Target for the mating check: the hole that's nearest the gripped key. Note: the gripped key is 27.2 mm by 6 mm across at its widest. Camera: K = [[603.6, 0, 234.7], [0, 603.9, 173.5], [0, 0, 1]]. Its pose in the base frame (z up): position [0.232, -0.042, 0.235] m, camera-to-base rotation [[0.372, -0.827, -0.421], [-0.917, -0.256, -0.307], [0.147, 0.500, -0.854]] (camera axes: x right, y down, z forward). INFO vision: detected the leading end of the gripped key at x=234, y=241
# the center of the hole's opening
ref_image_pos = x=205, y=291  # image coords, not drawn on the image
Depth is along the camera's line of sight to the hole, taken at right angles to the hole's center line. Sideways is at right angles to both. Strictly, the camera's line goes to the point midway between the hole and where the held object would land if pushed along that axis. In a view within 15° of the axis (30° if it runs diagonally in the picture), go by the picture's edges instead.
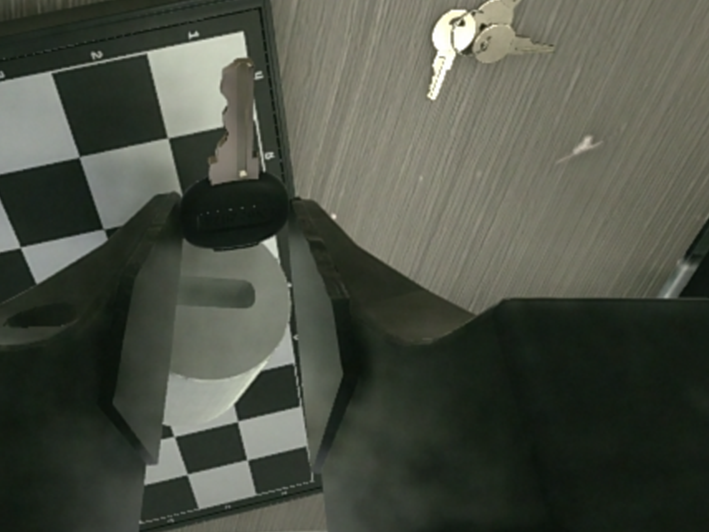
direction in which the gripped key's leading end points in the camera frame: [0.00, 0.59, 0.81]
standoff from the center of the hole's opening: 30.4 mm
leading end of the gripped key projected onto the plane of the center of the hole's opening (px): x=211, y=291
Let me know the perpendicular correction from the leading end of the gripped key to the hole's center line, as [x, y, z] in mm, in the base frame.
[-0.4, 1.7, 0.2]
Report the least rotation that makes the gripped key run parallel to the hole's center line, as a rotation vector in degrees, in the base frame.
[5, 1, -12]
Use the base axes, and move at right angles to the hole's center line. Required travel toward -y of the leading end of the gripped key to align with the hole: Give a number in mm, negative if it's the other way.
-1.7
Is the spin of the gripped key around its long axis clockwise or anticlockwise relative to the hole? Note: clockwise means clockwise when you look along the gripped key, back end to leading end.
anticlockwise
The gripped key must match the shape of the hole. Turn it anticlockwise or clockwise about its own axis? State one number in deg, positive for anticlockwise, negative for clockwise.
-7
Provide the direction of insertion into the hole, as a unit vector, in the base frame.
[-0.89, -0.18, -0.41]
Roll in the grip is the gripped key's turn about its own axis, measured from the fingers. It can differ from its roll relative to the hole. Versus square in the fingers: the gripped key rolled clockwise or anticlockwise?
anticlockwise
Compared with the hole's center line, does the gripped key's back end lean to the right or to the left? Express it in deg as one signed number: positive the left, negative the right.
12
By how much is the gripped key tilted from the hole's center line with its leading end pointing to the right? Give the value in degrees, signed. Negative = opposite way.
12
